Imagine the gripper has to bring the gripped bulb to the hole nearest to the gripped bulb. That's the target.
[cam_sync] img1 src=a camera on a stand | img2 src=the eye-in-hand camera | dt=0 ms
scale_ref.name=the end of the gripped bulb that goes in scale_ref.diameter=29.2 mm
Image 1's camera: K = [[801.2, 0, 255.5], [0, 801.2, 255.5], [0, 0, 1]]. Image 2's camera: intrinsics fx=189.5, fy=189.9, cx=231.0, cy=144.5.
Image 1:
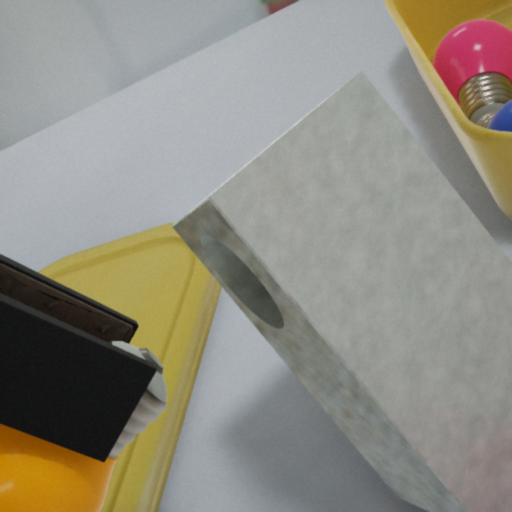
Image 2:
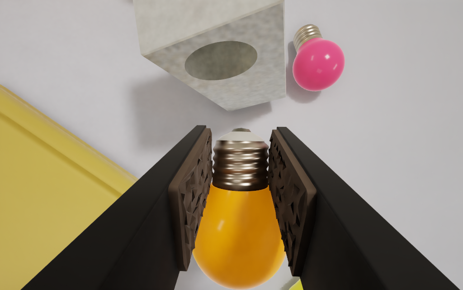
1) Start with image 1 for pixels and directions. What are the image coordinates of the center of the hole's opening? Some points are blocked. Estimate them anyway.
(241, 282)

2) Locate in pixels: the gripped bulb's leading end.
(156, 356)

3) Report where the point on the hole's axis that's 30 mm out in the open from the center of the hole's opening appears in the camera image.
(159, 354)

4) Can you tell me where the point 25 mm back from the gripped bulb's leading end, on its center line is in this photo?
(84, 421)

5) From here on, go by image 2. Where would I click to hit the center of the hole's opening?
(221, 64)

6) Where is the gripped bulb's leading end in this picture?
(241, 127)

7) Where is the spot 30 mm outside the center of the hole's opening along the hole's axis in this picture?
(232, 126)

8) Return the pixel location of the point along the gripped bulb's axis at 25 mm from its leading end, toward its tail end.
(239, 183)

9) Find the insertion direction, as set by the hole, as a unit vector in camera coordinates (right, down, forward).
[-0.17, -0.98, 0.07]

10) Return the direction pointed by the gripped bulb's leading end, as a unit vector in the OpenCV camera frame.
[0.02, -1.00, -0.02]

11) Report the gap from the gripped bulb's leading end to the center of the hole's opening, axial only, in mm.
31.3

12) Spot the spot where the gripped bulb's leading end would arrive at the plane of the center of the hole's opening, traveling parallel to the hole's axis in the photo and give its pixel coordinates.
(229, 60)

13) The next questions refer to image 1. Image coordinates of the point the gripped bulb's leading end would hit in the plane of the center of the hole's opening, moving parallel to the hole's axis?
(243, 279)

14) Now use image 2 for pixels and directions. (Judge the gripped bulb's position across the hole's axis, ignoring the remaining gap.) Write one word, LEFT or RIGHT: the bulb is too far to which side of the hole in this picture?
RIGHT

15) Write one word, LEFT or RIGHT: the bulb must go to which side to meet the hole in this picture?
LEFT

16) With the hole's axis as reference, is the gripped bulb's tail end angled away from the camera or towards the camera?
Away

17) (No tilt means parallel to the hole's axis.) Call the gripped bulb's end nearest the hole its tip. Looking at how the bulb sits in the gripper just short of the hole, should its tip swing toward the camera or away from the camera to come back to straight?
Its tip should swing 5° away from the camera.

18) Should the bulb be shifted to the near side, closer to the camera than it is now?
No
